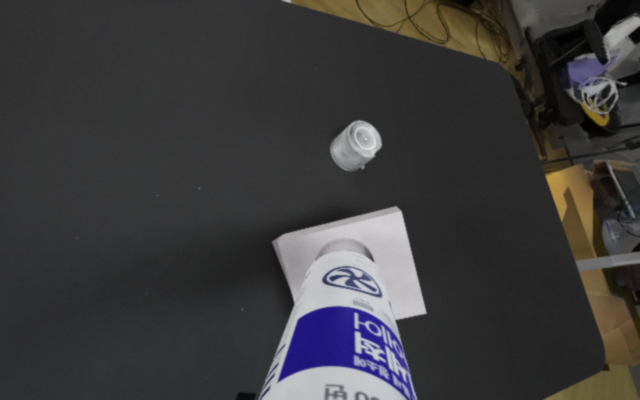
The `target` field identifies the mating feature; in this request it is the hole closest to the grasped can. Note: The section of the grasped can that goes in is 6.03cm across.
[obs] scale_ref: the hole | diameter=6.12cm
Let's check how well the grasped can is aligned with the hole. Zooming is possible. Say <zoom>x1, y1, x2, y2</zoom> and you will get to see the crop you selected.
<zoom>180, 80, 500, 400</zoom>
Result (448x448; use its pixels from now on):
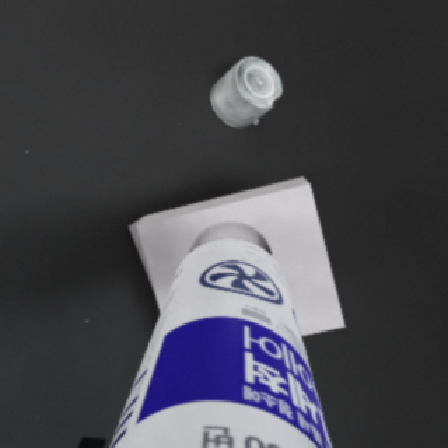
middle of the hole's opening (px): [230, 262]
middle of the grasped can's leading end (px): [229, 290]
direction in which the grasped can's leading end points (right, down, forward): [0.09, -0.13, 0.99]
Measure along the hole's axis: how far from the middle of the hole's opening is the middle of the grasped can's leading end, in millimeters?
Unclear at this size: about 79 to 115 mm. A closer look would settle it.
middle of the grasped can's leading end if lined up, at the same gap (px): [228, 315]
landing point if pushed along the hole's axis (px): [231, 243]
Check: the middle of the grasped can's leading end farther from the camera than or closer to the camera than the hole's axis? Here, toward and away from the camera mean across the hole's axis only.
closer
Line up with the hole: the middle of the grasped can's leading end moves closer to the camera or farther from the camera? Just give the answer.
farther
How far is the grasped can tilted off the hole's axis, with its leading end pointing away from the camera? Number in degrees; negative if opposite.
-1
